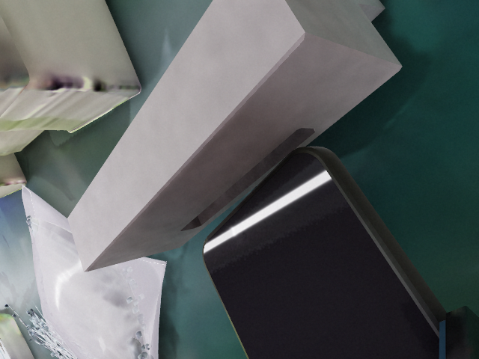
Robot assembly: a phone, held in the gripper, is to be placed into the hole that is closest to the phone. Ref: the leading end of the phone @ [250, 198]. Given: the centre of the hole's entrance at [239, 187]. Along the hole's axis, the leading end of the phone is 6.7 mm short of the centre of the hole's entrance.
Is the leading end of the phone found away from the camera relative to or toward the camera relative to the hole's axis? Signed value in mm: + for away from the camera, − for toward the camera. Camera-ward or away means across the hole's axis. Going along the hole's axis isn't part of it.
-1.8
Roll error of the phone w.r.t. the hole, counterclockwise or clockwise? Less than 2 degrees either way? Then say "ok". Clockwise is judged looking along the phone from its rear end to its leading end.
ok
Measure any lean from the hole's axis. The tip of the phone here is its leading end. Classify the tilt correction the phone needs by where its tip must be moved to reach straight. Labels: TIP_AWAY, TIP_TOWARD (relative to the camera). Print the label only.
TIP_TOWARD
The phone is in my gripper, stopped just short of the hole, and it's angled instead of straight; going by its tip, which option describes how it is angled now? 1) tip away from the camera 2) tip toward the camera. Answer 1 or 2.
1
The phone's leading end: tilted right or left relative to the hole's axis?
left
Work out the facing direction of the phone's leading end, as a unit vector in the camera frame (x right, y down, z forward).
[-0.45, -0.81, 0.37]
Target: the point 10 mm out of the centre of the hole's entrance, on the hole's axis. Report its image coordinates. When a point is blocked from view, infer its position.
[249, 208]
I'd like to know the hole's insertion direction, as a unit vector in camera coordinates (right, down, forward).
[-0.41, -0.86, 0.31]
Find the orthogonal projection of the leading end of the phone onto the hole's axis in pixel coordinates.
[246, 201]
